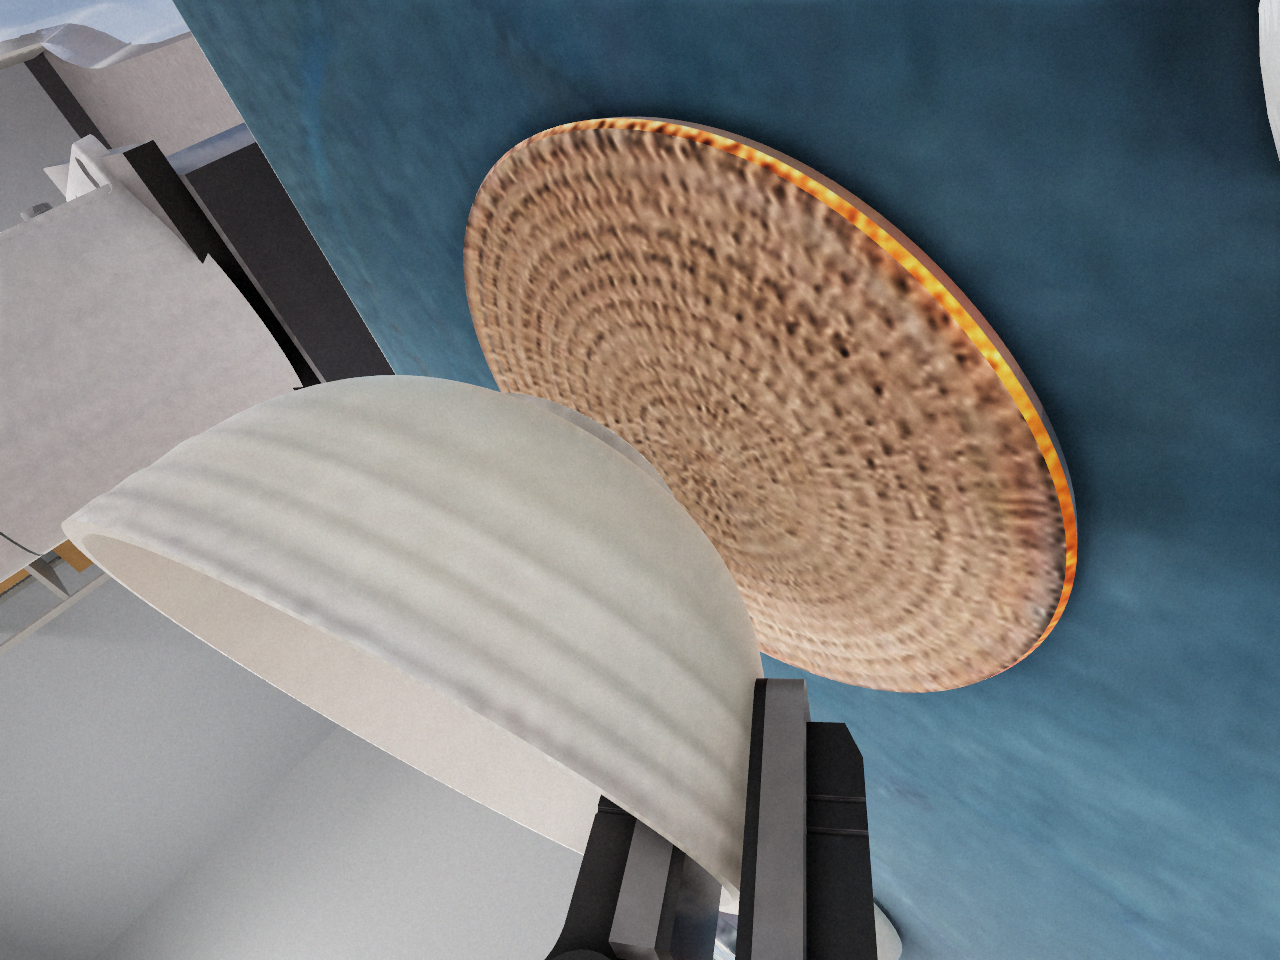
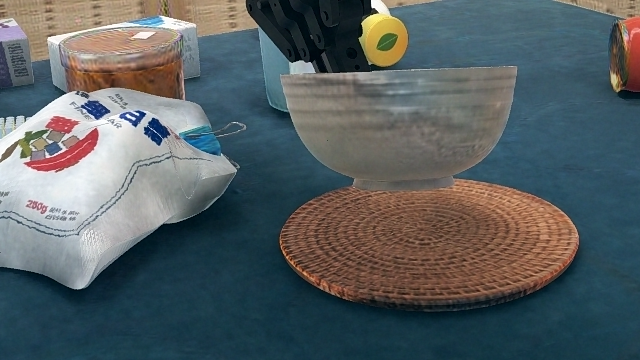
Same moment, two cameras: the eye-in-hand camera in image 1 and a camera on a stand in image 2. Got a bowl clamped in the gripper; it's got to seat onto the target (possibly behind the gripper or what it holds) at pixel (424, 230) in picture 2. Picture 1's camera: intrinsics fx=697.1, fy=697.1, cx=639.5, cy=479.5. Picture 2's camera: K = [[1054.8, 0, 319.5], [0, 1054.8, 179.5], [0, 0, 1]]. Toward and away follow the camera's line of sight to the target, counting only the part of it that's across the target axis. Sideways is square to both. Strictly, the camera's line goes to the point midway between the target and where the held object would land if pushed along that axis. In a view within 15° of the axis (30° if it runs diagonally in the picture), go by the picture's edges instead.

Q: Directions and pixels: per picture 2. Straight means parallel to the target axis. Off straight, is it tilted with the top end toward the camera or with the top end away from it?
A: Top away
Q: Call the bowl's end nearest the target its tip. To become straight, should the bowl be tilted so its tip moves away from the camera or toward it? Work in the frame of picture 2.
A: It should be tilted so its tip moves away from the camera.
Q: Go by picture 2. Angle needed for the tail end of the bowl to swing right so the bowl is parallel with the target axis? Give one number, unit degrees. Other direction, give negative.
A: 1
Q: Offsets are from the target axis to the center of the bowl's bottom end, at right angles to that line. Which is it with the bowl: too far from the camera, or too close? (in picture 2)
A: Too close to the camera, 14.0 mm.
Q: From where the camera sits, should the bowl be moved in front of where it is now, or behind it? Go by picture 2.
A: behind
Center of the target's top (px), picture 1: [697, 457]
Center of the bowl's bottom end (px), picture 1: [569, 480]
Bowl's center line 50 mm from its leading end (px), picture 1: [433, 700]
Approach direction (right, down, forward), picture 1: [0.63, -0.63, 0.46]
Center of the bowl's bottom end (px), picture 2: [403, 185]
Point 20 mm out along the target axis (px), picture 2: [424, 194]
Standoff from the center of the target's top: 30.7 mm
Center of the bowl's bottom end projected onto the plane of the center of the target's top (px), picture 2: [404, 241]
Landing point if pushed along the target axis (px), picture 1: [660, 396]
